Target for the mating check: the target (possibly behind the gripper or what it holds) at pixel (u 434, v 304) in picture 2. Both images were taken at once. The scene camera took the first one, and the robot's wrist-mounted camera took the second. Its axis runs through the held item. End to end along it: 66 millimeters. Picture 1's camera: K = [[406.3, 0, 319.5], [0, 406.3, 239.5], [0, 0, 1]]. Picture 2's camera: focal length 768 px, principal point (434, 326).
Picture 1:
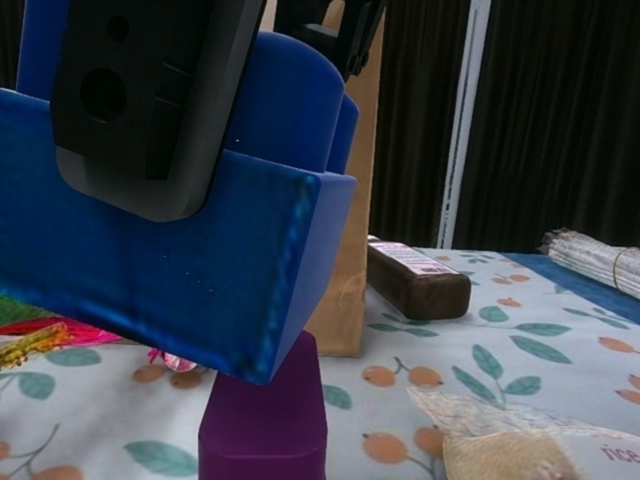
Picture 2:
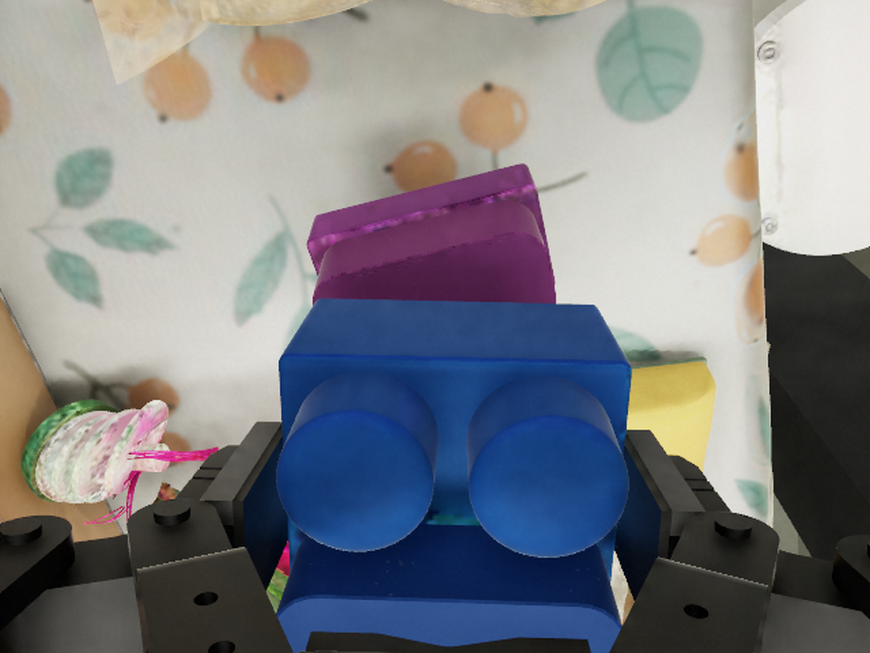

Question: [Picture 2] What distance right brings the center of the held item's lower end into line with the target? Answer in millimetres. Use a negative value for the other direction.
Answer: -2.6

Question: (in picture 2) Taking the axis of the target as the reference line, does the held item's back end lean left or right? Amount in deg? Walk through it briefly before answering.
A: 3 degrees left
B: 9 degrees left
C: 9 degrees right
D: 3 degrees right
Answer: Leading end at (453, 430)
50 mm back along its center line: (449, 561)
If it were straight, that would be at (464, 604)
The difference has a component of 12.8 px left
At about 5.82 px/mm, that's 12.8 / 5.82 = 2.2 mm
Its back end leans asin(2.2 / 50) = 3° that way, so its leading end points right
Answer: A

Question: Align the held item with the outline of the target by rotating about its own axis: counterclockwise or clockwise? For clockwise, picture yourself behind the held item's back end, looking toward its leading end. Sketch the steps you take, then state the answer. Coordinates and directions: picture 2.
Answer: Across its leading end, its midline runs from (318, 426) to (588, 434)
Matched to the target, that would run from (324, 458) to (586, 401)
So it's rolled about 15° clockwise
Answer: counterclockwise

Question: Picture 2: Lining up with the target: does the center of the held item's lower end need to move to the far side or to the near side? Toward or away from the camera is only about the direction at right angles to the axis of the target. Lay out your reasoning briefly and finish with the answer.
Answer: Picture 2: leading end at (453, 430), target at (434, 304)
Picture 1: leading end at (188, 285), target at (269, 374)
Let g be the gap along the axis, d the offset away from picture 2's camera, and s the offset to the right in picture 2
s ≈ 2.6 mm
In picture 2 it looks 29.3 mm out along the axis: 0.46 g + 0.89 d - 0.01 s = 29.3
In picture 1 it looks 21.1 mm out along the axis: 0.86 g + 0.12 d - 0.5 s = 21.1
Solving: g = 23.1 mm, d = 21.0 mm
Answer: near side

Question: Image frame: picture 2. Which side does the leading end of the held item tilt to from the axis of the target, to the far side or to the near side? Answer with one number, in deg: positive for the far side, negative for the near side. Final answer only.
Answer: 11

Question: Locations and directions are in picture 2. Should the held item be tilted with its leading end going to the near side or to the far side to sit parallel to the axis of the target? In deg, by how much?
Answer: 11 degrees to the near side

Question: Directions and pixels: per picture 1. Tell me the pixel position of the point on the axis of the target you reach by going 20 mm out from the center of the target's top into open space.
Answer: (271, 302)

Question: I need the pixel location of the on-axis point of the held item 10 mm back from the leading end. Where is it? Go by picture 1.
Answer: (196, 247)

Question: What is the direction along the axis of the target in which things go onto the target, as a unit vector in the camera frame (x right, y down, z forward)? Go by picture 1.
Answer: [-0.06, 0.97, 0.22]

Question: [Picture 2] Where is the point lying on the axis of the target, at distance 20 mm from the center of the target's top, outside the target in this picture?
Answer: (436, 346)

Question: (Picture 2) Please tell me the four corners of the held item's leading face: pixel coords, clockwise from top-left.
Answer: (313, 297), (599, 304), (579, 550), (323, 542)

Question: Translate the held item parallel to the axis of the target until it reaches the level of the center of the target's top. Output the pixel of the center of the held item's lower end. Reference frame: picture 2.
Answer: (449, 375)

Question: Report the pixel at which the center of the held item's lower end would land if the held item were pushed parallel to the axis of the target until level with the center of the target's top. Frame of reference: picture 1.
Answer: (189, 369)

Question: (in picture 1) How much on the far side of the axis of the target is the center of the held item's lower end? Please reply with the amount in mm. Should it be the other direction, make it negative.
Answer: 4.3

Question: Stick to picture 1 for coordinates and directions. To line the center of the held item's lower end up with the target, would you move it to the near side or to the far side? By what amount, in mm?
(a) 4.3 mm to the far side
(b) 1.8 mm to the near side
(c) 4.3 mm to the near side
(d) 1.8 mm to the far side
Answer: c
